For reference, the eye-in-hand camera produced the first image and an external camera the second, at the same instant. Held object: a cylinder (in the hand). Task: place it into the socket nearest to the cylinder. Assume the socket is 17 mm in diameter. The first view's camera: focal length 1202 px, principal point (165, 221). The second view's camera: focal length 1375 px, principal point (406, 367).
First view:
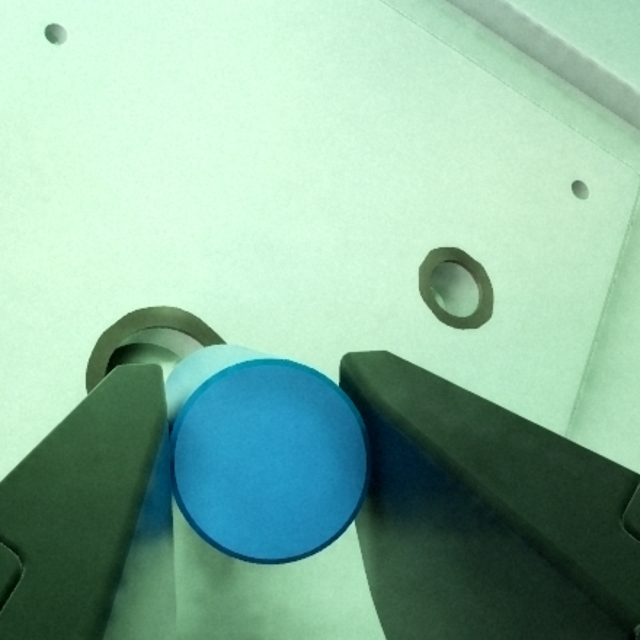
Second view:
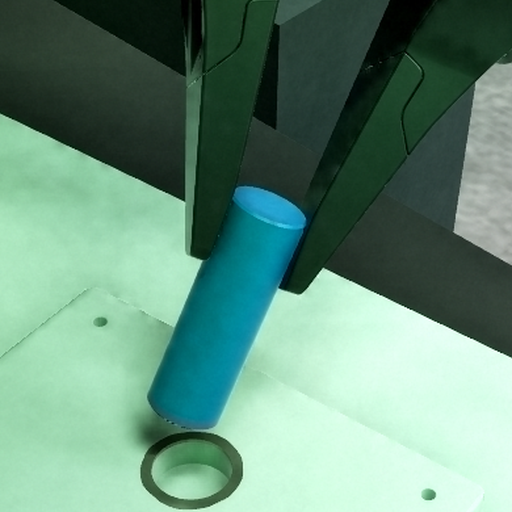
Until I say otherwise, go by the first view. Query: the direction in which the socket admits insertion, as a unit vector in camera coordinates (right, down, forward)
[-0.34, 0.37, 0.87]
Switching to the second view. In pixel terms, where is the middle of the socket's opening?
(192, 468)
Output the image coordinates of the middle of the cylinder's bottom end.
(182, 408)
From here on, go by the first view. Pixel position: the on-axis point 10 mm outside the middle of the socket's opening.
(195, 369)
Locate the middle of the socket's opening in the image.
(167, 389)
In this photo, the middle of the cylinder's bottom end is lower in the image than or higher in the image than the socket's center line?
lower
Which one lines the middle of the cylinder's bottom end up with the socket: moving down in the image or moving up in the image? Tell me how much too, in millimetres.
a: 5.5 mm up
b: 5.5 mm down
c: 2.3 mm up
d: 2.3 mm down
a
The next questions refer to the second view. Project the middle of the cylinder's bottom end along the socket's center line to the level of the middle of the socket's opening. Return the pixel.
(183, 448)
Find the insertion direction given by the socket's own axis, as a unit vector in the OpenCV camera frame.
[-0.09, 0.71, 0.70]
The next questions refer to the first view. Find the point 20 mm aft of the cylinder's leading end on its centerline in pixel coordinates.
(239, 426)
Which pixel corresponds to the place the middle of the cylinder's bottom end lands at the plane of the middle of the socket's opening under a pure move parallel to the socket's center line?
(188, 433)
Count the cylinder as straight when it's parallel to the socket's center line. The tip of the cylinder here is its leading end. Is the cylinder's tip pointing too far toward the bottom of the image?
No
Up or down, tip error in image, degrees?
Up 18.0°
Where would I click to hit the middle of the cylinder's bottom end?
(225, 411)
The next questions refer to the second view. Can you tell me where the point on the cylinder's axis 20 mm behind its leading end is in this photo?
(216, 330)
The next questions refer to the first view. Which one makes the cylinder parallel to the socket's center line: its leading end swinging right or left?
left
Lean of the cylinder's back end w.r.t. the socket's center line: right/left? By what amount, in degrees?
17.8° left
